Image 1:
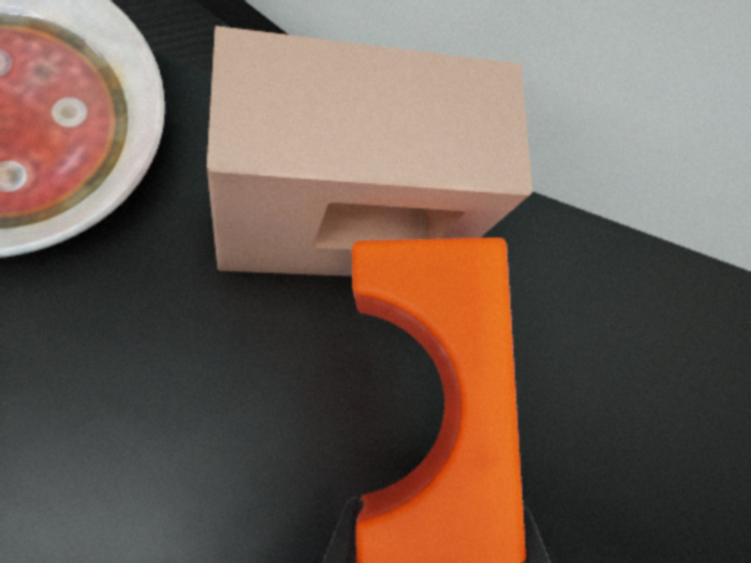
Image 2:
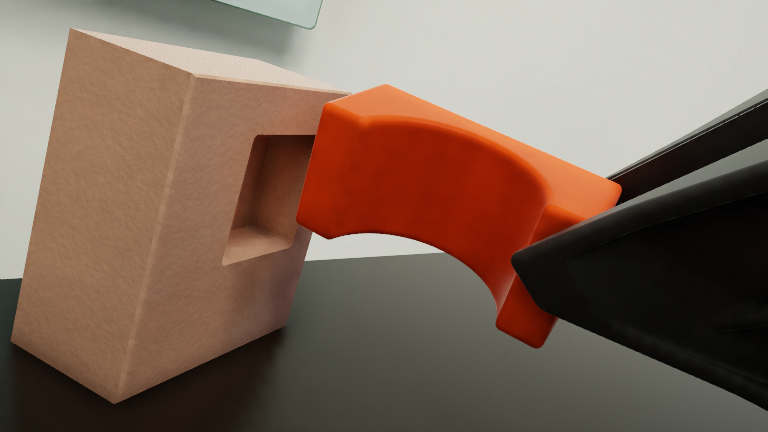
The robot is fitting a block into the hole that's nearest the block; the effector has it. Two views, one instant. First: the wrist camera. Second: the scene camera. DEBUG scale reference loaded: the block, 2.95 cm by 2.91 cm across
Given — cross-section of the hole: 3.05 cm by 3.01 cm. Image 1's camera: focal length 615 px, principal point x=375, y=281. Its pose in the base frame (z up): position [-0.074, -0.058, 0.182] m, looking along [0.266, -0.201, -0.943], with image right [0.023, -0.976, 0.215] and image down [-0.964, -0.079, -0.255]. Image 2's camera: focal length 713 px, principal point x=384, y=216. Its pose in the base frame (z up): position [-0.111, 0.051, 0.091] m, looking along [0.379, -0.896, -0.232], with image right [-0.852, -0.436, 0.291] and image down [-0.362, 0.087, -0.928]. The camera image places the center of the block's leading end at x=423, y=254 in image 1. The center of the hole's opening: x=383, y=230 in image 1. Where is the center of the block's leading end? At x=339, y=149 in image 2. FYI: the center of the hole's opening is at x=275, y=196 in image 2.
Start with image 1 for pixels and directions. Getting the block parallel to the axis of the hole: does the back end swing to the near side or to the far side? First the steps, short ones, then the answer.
If it were straight, the block would be seen about 73° from end-on
It's seen about 77° from end-on
Its back end leans 77 - 73 = 4° to the far side, so its leading end points to the near side
Answer: Near side
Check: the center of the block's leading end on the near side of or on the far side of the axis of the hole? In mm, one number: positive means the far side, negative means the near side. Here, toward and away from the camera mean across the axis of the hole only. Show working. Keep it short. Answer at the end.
Image 1: leading end at x=423, y=254, hole at x=383, y=230
Image 2: leading end at x=339, y=149, hole at x=275, y=196
Let g be the gap along the axis, d the offset away from image 1's camera, and s the offset to the right in image 1
s ≈ 8.8 mm
In image 1 it looks 5.2 mm out along the axis: 0.94 g + 0.34 d - 0.01 s = 5.2
In image 2 it looks -15.8 mm across the axis (down is positive): 0.85 d - 0.53 s = -15.8
Solving: g = 10.4 mm, d = -13.1 mm
Answer: -13.1
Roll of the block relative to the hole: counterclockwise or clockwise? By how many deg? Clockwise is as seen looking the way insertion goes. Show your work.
Across its leading end, its midline runs from x=354, y=256 to x=492, y=253
Matched to the hole, that would run from x=355, y=252 to x=488, y=256
So it's rolled about 12° counterclockwise
Answer: Counterclockwise, 12°
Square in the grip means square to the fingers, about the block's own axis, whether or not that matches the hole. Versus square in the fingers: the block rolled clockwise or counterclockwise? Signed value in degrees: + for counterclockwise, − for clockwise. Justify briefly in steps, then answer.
Across its leading end, its midline runs from x=354, y=256 to x=492, y=253
Square in the fingers, that would run from x=354, y=257 to x=493, y=251
So it's rolled about 5° clockwise
Answer: -5
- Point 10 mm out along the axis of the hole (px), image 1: x=384, y=271
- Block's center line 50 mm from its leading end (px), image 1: x=432, y=504
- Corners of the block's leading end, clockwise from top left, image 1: x=351, y=238, x=507, y=235, x=481, y=267, x=356, y=270
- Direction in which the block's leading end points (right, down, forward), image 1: [-0.02, -0.98, 0.18]
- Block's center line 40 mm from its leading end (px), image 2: x=495, y=224
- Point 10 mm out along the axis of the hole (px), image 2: x=310, y=211
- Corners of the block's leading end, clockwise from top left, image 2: x=321, y=101, x=385, y=81, x=354, y=188, x=291, y=223
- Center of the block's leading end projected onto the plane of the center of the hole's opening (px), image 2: x=302, y=135
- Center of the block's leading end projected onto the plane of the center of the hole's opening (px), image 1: x=421, y=208
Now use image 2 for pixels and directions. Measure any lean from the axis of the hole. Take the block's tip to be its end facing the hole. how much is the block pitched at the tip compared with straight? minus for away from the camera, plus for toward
+2°
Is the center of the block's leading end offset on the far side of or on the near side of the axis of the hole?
Far side
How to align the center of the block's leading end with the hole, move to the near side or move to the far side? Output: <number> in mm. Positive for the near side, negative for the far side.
1.4
